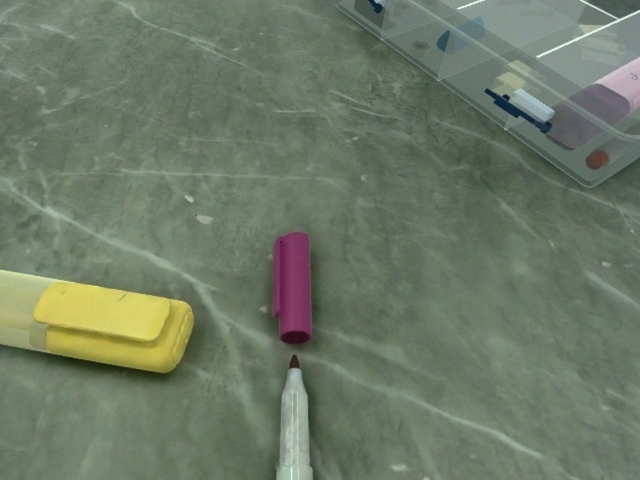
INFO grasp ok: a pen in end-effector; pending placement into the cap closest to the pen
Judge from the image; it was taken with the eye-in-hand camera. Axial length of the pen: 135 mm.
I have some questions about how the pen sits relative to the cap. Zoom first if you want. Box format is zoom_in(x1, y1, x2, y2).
zoom_in(220, 310, 350, 440)
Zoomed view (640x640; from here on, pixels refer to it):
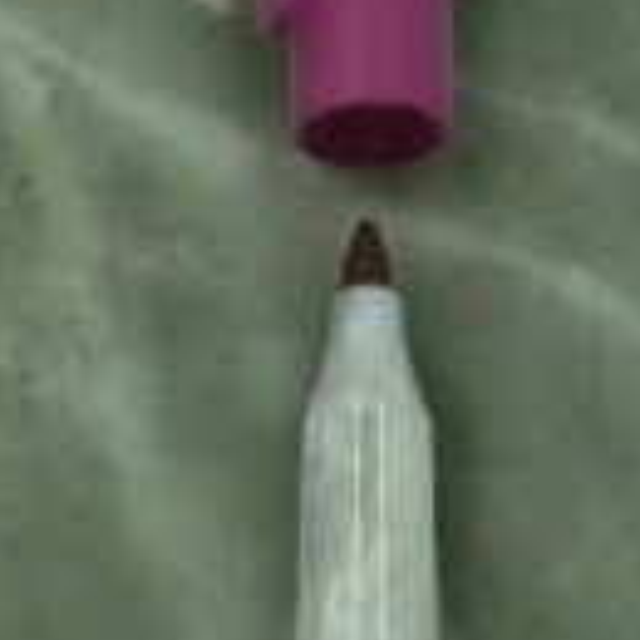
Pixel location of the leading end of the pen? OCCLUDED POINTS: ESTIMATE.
(367, 222)
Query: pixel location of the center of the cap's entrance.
(372, 136)
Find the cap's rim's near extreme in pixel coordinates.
(371, 104)
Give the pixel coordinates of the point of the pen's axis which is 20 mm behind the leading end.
(367, 521)
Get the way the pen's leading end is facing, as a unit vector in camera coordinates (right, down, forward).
[-0.03, -0.76, 0.65]
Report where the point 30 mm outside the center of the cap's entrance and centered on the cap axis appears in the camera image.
(380, 596)
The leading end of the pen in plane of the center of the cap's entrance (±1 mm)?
no
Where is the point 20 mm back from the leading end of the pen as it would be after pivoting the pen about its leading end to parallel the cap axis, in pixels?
(371, 528)
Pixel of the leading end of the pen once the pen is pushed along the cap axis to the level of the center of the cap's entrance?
(366, 146)
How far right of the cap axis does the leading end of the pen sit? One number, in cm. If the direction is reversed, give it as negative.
-0.04
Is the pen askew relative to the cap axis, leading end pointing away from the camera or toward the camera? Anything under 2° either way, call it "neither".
away
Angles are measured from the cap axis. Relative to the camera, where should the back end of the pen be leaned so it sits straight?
Away from the camera
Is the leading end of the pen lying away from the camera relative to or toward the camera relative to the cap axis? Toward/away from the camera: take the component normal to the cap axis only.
away
